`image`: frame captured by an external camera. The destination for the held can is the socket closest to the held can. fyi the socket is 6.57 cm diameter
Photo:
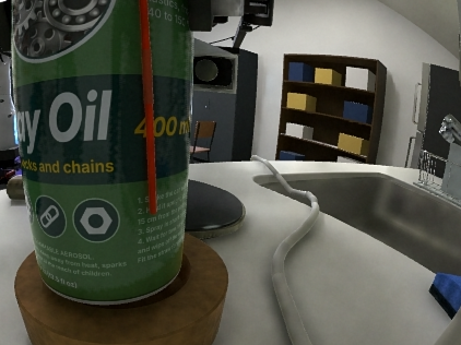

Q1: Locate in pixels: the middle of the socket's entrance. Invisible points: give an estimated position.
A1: [120, 263]

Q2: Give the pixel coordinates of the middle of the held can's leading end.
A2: [110, 261]

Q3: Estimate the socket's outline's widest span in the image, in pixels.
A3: 139 px

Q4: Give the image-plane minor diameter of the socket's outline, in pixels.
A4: 74 px

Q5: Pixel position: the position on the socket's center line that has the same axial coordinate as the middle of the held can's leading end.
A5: [120, 258]

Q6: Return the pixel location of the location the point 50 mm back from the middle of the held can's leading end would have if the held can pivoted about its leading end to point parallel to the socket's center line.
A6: [104, 150]

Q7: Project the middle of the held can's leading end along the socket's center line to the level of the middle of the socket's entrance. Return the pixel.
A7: [110, 267]

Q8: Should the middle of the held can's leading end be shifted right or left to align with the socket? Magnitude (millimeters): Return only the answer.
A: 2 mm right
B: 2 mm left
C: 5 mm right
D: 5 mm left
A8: C

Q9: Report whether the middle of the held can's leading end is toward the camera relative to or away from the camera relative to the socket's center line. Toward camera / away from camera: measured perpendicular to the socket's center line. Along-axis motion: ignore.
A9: toward

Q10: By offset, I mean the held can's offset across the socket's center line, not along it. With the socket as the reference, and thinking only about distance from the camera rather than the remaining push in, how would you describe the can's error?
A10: Closer to the camera than the target
